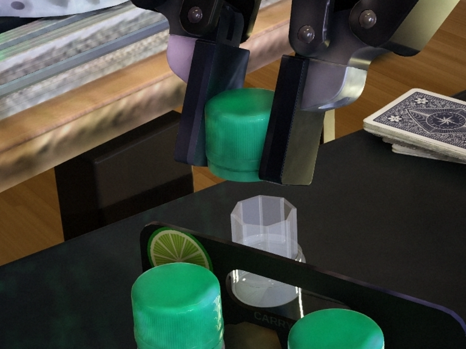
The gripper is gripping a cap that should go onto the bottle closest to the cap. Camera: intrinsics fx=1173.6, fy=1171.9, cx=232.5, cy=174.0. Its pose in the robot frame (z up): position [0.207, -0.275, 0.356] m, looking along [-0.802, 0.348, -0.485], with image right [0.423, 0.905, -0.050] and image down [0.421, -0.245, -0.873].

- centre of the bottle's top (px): (263, 211)
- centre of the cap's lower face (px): (249, 164)
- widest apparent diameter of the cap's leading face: 83 px
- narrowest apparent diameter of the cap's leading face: 35 px
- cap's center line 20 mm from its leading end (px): (247, 103)
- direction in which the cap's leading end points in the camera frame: [0.04, 0.90, 0.43]
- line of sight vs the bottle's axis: 59.1°
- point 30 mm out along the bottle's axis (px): (260, 127)
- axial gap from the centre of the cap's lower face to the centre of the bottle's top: 20.9 mm
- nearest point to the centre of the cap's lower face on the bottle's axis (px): (261, 153)
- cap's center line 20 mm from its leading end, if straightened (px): (246, 105)
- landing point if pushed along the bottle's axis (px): (252, 222)
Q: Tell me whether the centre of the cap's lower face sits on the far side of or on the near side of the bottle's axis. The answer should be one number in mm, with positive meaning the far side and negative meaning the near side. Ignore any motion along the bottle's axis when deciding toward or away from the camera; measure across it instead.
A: -6.6
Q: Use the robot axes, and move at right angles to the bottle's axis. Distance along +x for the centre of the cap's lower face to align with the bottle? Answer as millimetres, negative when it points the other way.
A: -4.4
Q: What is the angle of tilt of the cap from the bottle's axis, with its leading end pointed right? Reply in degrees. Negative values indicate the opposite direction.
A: -0.7
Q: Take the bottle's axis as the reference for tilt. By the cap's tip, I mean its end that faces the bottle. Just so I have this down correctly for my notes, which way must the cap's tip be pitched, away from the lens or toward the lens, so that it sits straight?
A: Away
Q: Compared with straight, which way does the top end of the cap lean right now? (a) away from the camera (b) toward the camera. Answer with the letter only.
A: a
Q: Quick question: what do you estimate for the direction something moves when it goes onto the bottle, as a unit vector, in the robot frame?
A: [0.00, 0.00, -1.00]
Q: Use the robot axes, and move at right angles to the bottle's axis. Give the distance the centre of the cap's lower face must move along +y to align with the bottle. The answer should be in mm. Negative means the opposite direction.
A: 6.3
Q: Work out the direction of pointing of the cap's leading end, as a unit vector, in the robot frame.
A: [0.06, -0.04, -1.00]
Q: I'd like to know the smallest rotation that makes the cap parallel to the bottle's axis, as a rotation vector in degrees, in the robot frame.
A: [2, 3, 0]
